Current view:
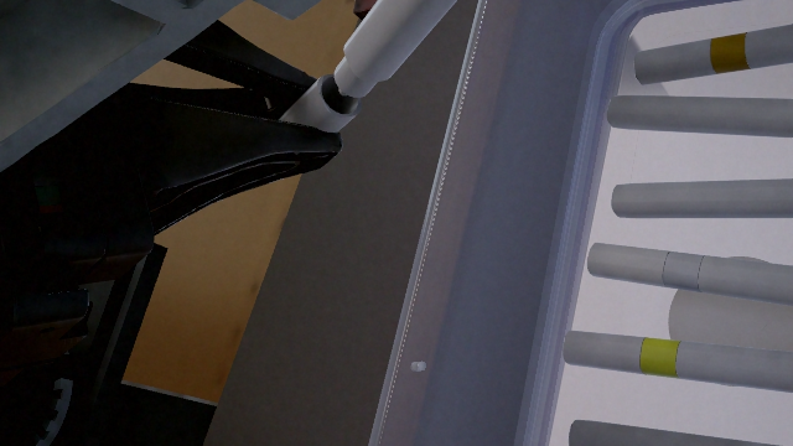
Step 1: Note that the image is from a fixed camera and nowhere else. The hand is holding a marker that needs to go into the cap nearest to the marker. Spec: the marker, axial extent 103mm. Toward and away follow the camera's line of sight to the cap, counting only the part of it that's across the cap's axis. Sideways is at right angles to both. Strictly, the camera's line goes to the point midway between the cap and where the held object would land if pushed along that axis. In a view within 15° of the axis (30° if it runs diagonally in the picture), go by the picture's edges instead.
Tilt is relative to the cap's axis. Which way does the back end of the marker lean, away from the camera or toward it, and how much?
Toward the camera, 2 degrees.
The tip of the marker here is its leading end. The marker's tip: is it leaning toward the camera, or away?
away
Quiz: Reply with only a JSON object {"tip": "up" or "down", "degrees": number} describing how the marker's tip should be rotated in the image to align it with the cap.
{"tip": "up", "degrees": 5}
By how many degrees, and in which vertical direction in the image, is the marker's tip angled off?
5° down
